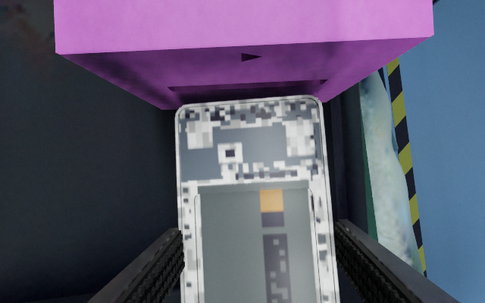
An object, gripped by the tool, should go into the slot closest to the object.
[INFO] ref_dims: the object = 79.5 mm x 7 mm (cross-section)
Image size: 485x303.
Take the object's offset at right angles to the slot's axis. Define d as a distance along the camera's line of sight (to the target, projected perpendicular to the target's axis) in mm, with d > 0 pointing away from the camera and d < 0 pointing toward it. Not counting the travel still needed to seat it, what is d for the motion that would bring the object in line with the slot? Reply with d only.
-3
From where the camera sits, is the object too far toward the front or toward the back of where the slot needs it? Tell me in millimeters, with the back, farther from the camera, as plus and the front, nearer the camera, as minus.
+3 mm
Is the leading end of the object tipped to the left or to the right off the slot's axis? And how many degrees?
left, 1°
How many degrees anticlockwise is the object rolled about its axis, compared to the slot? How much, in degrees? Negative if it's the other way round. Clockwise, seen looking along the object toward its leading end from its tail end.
4
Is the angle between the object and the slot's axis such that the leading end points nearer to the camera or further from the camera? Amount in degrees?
further, 5°
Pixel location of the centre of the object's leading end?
(246, 100)
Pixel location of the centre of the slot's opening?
(247, 85)
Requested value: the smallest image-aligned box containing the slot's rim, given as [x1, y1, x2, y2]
[166, 79, 328, 91]
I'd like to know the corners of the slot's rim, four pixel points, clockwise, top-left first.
(166, 86), (328, 79), (322, 84), (172, 91)
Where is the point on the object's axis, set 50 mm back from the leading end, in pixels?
(252, 192)
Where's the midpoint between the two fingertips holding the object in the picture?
(257, 238)
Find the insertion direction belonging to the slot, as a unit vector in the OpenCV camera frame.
[-0.05, -1.00, 0.01]
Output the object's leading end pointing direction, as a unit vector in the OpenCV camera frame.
[-0.06, -0.99, 0.09]
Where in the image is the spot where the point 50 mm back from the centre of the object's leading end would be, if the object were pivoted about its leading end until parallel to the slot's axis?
(250, 191)
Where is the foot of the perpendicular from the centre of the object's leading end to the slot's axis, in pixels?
(247, 99)
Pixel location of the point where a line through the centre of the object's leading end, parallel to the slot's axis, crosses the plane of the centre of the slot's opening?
(246, 87)
